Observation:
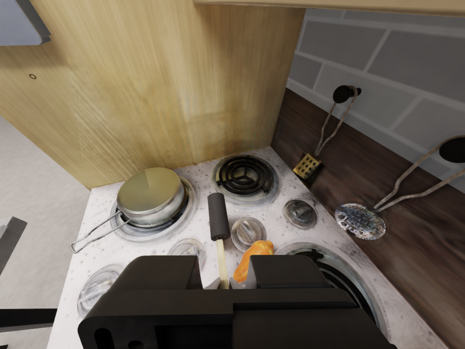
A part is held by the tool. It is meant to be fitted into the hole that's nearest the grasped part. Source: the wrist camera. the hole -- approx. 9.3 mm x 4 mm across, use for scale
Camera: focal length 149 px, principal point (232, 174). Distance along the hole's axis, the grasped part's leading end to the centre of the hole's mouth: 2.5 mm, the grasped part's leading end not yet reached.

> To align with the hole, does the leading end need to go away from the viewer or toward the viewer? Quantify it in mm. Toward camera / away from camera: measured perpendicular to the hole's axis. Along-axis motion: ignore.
Can't tell exactly from this view: probably between 5.0 mm toward and 9.0 mm away. A closer look or another angle would help.

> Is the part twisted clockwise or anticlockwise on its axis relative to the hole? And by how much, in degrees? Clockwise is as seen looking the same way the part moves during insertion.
Unclear from this view: somewhere between 18.0° clockwise and 46.0° anticlockwise. A closer look or another angle would help.

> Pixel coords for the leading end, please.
(219, 240)

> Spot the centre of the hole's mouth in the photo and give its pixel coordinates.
(220, 237)

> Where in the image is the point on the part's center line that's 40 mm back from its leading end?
(224, 280)

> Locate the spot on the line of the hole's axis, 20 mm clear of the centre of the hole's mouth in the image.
(223, 256)

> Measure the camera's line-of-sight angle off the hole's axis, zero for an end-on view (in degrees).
71.2°

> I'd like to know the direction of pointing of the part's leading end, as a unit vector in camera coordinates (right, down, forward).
[-0.18, -0.61, 0.77]

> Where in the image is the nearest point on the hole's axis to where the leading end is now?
(221, 239)

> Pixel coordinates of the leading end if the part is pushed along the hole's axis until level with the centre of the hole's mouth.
(219, 237)

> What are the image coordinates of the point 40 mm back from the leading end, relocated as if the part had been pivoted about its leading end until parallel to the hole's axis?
(224, 282)
